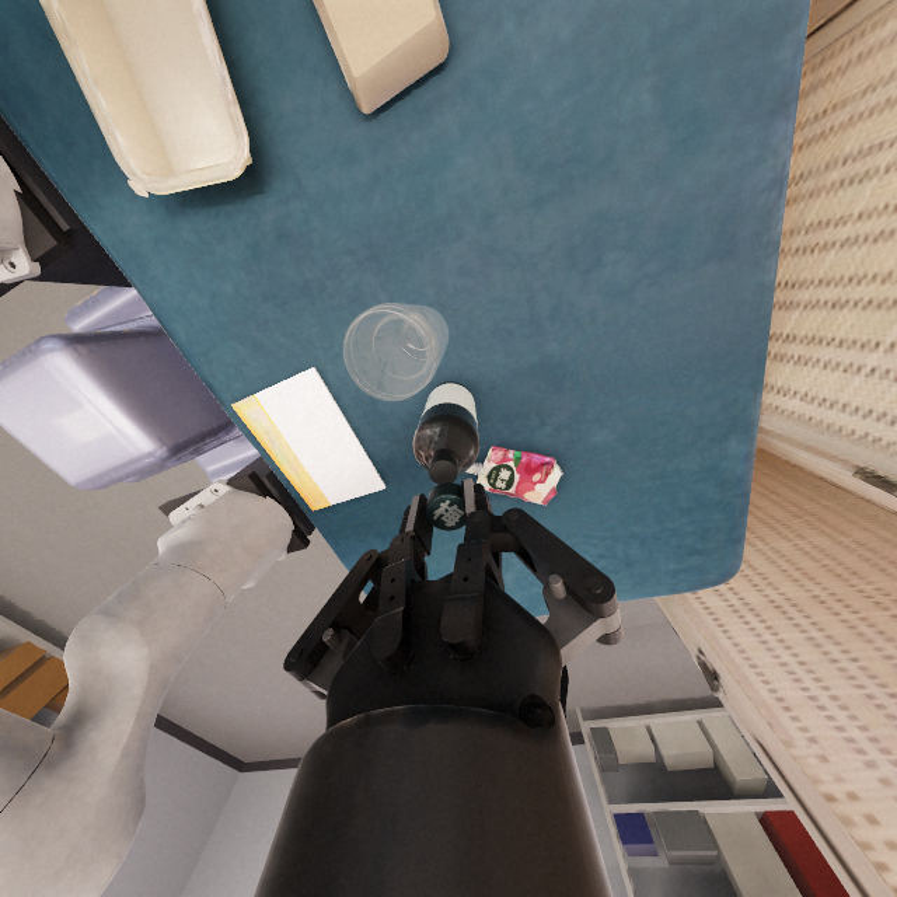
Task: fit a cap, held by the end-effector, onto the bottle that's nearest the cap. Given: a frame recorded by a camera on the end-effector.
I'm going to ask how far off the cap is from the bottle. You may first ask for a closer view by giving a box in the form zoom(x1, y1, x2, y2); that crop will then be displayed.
zoom(370, 400, 520, 550)
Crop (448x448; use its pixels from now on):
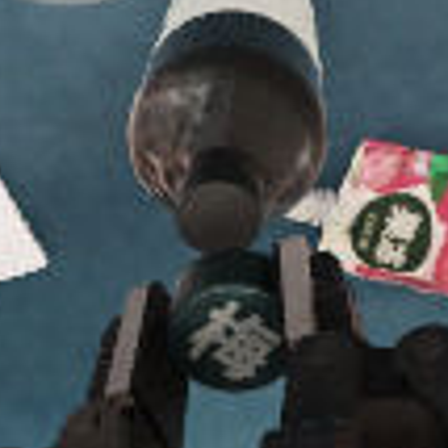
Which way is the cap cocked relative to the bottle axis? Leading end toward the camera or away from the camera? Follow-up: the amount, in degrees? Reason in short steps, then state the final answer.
If it were straight, the cap would be seen about 38° from end-on
It's seen about 36° from end-on
Its tail end leans 38 - 36 = 2° toward the camera, so its leading end points away from the camera
Final answer: Away, 2°
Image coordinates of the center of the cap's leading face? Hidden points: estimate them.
(235, 301)
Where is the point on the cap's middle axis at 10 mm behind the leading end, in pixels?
(234, 328)
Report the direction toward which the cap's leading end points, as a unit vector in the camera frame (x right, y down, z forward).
[0.02, -0.42, 0.91]
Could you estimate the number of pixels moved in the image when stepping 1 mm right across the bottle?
3.7
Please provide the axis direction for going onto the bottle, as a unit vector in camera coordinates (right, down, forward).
[0.05, -0.45, 0.89]
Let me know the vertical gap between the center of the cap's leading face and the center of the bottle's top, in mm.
35.6 mm
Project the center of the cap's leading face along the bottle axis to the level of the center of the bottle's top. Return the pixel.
(241, 220)
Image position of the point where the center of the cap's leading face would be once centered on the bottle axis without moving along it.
(208, 300)
